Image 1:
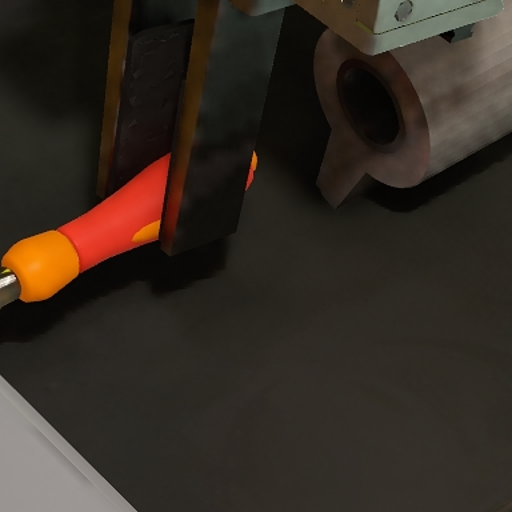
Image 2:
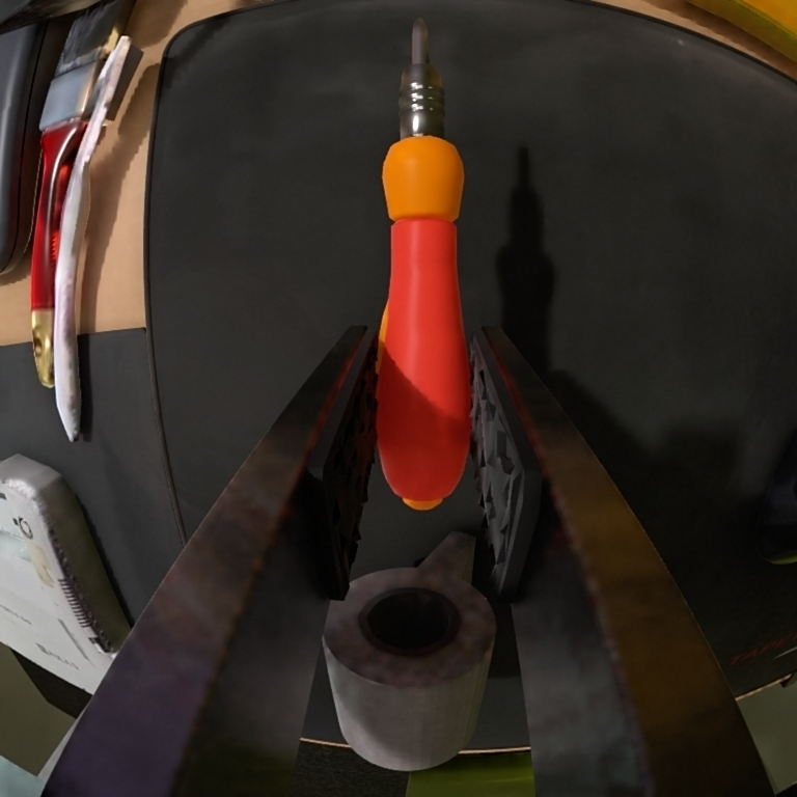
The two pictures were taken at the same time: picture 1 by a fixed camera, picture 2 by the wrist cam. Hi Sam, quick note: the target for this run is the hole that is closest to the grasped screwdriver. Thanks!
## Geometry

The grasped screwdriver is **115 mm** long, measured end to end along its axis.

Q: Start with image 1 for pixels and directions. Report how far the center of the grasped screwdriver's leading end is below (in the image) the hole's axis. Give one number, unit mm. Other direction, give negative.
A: -4.4
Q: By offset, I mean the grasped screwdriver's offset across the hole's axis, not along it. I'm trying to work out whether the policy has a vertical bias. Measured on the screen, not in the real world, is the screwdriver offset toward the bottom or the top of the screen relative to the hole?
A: Top
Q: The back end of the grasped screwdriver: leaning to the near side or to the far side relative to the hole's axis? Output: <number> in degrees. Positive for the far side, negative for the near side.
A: 0
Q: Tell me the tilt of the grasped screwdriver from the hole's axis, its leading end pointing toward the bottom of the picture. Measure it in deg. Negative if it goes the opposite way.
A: 0
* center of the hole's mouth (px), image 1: (370, 107)
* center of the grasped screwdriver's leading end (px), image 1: (251, 153)
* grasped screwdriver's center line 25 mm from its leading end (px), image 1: (179, 191)
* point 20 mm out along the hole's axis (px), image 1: (316, 136)
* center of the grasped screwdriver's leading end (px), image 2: (422, 505)
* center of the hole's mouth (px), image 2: (408, 618)
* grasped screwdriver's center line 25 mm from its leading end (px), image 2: (423, 402)
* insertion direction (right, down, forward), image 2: [0.01, 0.97, 0.26]
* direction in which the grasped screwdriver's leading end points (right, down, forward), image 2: [0.01, 0.97, 0.25]
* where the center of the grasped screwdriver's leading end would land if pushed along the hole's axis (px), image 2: (419, 626)
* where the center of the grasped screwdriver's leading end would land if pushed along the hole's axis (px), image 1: (363, 93)
